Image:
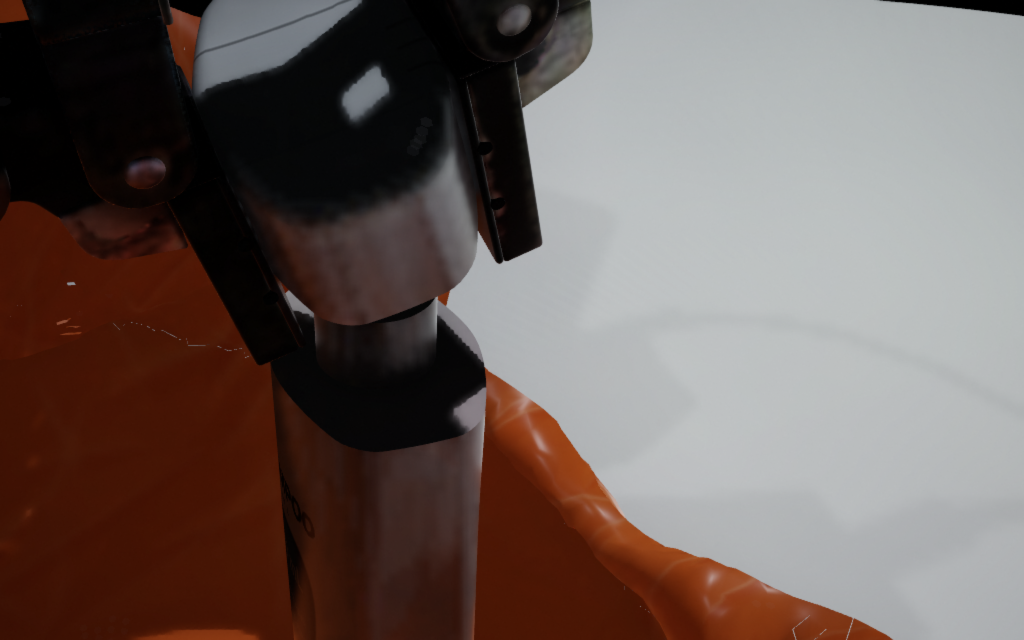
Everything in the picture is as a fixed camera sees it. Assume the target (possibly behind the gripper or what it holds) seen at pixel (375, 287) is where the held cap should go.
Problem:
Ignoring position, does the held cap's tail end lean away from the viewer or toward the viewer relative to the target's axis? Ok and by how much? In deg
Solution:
21° toward
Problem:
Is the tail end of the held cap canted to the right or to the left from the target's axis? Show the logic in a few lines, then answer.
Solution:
Leading end at (354, 186)
20 mm back along its center line: (316, 78)
If it were straight, that would be at (352, 44)
The difference has a component of 35.1 px to the left
At about 8.19 px/mm, that's 35.1 / 8.19 = 4.3 mm
Its tail end leans asin(4.3 / 20) = 12° that way, so its leading end points to the right
Answer: left
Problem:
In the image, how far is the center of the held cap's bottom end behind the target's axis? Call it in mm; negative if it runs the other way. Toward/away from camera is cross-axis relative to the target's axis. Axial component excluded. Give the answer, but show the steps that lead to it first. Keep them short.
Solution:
Leading end at (354, 186), target at (375, 287)
Gap along the axis ≈ 18.1 mm
Pushed straight on, it lands at (357, 299)
Its miss has a component of 11.8 px toward the viewer
Scale that way ≈ 3.74 px/mm
Offset = 11.8 / 3.74 = 3.2 mm
Answer: -3.2
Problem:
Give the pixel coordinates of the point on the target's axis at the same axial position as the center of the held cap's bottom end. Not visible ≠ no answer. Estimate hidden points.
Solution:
(374, 175)
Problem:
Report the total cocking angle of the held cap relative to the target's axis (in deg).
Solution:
24
